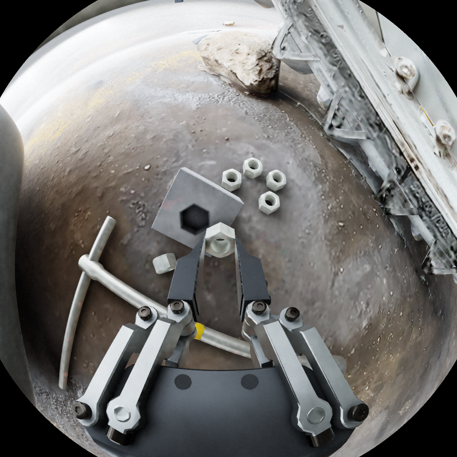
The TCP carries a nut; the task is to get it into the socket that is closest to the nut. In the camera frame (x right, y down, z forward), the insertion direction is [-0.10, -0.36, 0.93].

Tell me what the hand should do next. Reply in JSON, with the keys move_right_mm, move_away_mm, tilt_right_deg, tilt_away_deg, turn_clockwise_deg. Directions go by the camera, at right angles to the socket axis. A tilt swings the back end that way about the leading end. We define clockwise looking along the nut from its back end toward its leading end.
{"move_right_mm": -19.1, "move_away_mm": -8.5, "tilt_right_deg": 3, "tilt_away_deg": -13, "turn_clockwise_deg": 0}
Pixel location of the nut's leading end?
[220, 234]
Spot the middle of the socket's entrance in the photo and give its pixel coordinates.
[194, 219]
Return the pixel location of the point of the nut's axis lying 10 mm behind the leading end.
[220, 242]
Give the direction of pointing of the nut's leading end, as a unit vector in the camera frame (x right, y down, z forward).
[-0.03, -0.55, 0.83]
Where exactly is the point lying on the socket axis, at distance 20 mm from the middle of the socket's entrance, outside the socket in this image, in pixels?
[192, 229]
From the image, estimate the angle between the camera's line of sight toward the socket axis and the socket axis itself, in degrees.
19
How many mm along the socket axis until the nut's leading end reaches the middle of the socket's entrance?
5.7 mm
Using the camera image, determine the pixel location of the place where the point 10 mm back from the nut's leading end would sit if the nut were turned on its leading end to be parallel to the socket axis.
[221, 239]
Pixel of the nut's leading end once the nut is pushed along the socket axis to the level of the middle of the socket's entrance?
[219, 231]
